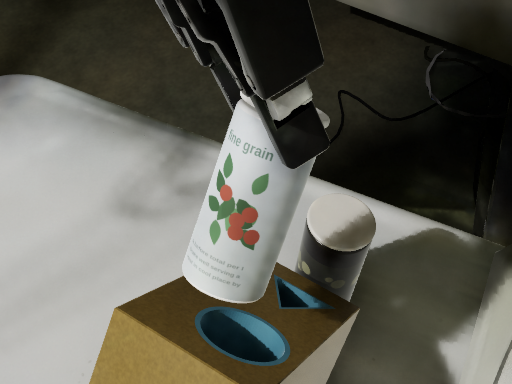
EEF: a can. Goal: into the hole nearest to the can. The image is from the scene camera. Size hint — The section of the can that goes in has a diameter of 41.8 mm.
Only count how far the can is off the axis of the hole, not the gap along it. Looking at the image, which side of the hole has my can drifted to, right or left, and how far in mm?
Left, 18.6 mm
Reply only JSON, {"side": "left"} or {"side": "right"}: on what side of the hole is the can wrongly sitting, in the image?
{"side": "left"}
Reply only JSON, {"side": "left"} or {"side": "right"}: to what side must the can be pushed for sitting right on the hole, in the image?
{"side": "right"}
